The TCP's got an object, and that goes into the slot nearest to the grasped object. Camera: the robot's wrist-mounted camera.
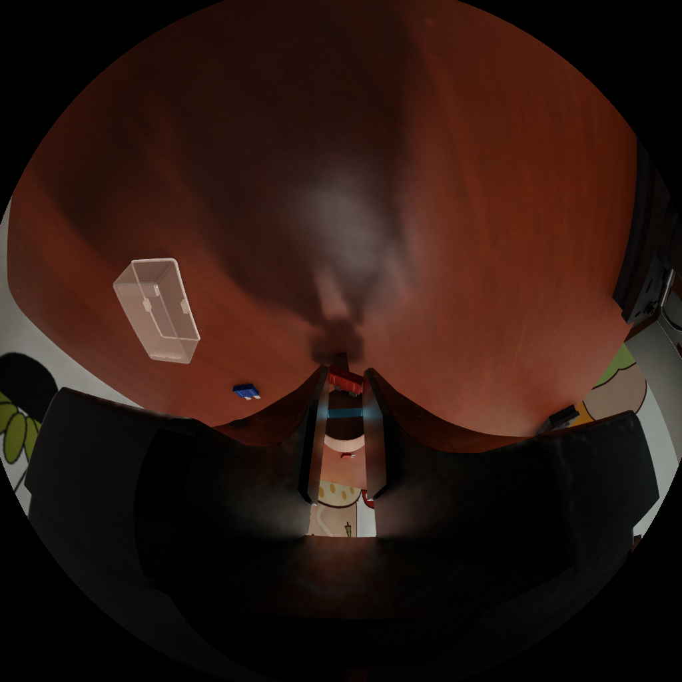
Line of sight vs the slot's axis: 25 degrees
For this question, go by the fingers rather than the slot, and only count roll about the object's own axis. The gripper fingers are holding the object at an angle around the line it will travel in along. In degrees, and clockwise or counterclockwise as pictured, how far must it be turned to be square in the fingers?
23 degrees, counterclockwise
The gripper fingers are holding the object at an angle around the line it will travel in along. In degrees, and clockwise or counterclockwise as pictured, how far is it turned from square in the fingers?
23 degrees, clockwise
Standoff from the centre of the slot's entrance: 0.3 mm
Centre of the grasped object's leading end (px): (345, 392)
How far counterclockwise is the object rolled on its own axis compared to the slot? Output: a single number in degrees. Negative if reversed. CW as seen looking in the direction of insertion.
-28
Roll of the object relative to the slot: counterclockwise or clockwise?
Clockwise
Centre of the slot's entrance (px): (344, 413)
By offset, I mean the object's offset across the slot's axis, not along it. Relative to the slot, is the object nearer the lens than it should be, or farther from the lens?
Farther
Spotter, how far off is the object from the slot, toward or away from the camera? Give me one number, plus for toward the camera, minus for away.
-12.9 mm
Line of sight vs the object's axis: 29 degrees
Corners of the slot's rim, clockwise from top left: (327, 409), (361, 408), (362, 416), (327, 417)
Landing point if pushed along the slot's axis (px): (345, 393)
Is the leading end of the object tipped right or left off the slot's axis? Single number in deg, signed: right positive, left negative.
-1
